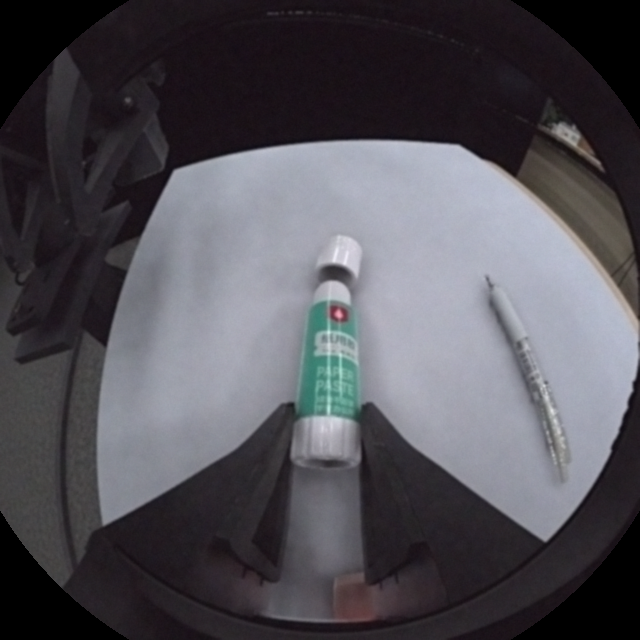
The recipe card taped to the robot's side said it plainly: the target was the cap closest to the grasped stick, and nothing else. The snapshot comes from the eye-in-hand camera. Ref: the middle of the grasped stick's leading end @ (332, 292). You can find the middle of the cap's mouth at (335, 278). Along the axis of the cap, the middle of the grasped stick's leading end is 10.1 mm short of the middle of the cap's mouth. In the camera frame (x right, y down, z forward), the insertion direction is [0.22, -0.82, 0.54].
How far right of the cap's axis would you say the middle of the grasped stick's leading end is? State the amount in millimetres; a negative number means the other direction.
0.5

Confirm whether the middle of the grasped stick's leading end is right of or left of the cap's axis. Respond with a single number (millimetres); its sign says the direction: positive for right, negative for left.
0.5

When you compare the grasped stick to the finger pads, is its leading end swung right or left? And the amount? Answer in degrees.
1° right

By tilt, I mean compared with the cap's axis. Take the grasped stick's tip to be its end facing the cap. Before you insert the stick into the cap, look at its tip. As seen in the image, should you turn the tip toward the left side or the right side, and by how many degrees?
The right side, 8 degrees

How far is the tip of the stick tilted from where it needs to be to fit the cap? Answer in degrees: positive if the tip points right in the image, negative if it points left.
-8°

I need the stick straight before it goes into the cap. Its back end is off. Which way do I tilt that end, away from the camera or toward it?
Away from the camera.

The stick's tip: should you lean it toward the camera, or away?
toward

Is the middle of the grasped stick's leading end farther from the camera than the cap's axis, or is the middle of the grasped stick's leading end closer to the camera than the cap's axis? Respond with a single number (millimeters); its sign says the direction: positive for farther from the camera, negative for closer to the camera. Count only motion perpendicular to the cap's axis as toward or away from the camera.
1.0

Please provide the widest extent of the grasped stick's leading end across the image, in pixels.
32

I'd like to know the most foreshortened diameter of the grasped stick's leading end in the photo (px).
24

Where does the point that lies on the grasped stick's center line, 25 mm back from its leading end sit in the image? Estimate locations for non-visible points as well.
(331, 326)

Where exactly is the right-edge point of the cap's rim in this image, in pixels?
(352, 282)

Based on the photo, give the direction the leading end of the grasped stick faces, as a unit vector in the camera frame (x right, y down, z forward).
[0.06, -0.73, 0.68]

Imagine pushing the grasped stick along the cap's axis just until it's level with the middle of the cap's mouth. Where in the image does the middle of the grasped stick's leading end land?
(335, 279)

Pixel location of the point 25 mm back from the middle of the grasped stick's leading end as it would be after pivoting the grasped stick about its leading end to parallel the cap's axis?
(323, 330)
